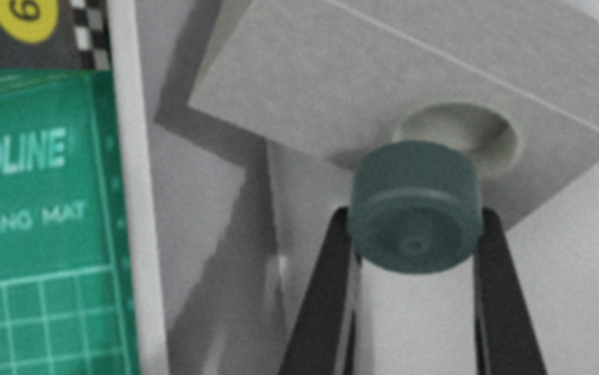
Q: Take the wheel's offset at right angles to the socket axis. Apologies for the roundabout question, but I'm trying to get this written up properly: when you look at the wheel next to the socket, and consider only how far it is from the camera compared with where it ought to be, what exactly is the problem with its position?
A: It's too close to the camera
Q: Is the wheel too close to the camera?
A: Yes.
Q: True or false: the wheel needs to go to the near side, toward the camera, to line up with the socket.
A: False
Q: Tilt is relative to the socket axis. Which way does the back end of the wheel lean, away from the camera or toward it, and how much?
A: Toward the camera, 4 degrees.
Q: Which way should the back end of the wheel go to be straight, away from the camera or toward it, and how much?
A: Away from the camera, 4 degrees.
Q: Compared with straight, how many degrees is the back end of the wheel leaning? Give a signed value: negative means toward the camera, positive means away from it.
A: -4°
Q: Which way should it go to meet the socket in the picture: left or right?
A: Right
